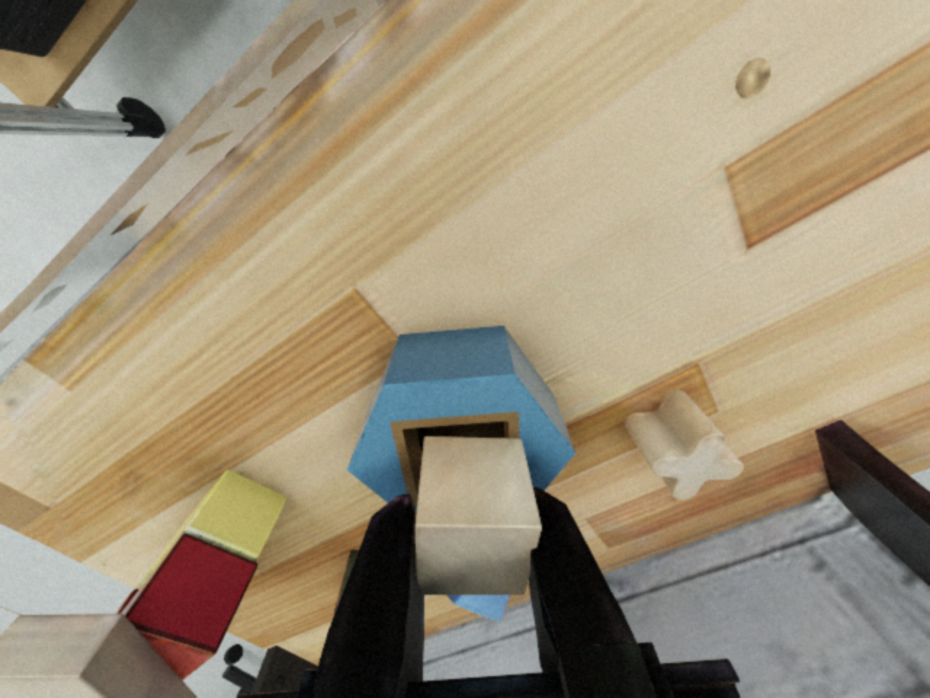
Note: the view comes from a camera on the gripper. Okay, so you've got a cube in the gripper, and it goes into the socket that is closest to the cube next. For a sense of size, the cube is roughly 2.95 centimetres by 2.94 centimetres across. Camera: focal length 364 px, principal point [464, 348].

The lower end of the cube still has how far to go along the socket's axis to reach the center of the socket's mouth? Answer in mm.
0.5 mm

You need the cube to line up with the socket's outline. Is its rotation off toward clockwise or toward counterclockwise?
It's off toward clockwise.

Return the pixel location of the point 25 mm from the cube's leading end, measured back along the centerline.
[473, 546]

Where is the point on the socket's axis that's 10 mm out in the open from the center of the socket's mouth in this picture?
[460, 489]

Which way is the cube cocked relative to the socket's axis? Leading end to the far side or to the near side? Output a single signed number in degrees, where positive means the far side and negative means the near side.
0

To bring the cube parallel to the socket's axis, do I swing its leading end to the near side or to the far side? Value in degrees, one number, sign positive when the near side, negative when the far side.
0

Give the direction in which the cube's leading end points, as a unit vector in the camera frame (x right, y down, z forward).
[-0.03, -0.49, 0.87]

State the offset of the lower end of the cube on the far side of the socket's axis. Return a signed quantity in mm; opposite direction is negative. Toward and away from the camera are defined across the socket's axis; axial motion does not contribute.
3.1

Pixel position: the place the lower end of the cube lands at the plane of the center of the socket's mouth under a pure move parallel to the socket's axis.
[469, 469]

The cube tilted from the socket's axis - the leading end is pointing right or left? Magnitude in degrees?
left, 1°

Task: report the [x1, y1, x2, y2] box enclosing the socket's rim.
[402, 420, 511, 499]

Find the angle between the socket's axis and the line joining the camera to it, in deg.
47°

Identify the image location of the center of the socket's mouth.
[460, 463]

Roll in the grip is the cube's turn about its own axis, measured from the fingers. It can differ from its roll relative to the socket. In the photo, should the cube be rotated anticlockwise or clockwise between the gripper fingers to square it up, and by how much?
It should be rotated 8° anticlockwise between the fingers.

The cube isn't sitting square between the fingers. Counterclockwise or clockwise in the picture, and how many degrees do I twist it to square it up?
Counterclockwise, 8°

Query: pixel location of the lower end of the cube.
[470, 470]

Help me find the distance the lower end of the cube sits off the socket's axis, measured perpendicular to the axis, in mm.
4.4 mm
